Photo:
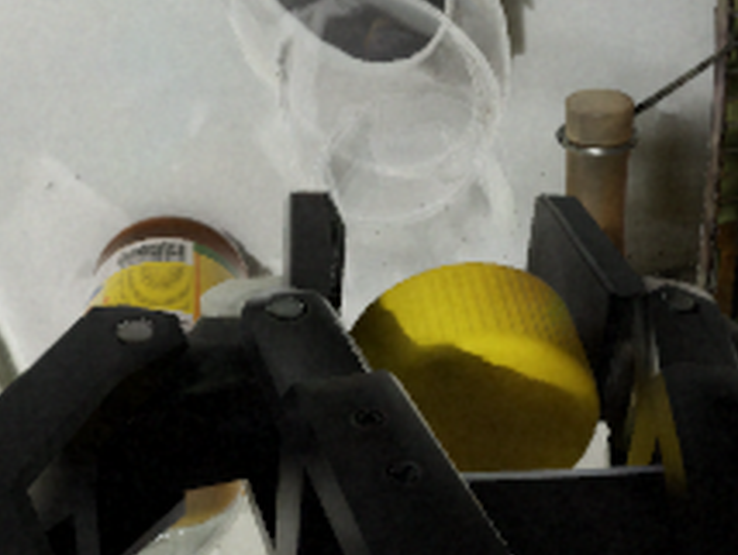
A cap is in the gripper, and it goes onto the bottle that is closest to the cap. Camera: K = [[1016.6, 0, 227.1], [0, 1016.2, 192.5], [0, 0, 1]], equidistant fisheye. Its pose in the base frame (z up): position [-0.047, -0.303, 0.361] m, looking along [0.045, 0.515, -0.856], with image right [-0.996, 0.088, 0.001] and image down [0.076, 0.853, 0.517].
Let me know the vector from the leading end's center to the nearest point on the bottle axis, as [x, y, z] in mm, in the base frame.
[1.9, -9.4, 0.0]
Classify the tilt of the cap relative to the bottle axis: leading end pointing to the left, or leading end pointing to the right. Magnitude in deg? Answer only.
Right, 1°
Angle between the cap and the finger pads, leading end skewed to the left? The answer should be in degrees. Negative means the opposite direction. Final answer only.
1
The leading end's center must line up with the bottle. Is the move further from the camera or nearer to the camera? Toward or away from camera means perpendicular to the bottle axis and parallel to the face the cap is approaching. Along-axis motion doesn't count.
Nearer
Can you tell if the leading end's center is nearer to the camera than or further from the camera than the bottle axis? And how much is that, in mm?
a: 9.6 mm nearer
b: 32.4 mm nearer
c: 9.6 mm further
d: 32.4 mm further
c
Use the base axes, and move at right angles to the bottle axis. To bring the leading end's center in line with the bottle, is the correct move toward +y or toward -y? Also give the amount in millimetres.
-y, 9.4 mm
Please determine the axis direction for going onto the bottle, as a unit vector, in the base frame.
[0.00, 0.00, -1.00]
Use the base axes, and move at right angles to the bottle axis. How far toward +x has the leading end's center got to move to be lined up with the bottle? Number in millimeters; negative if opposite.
1.9
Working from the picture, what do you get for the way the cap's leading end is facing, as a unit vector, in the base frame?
[-0.01, 0.00, -1.00]
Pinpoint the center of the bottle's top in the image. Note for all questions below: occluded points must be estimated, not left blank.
[429, 246]
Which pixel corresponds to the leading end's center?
[458, 359]
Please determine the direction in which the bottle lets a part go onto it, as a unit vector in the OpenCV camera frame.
[0.00, -0.52, 0.86]
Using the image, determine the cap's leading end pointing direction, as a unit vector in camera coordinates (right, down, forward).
[0.01, -0.51, 0.86]
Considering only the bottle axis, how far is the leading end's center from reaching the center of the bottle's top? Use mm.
15.8 mm
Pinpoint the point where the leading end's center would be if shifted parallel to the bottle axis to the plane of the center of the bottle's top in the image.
[440, 294]
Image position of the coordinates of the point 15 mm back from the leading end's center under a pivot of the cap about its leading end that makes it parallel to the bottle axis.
[478, 431]
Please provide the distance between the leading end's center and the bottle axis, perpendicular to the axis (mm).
9.6 mm
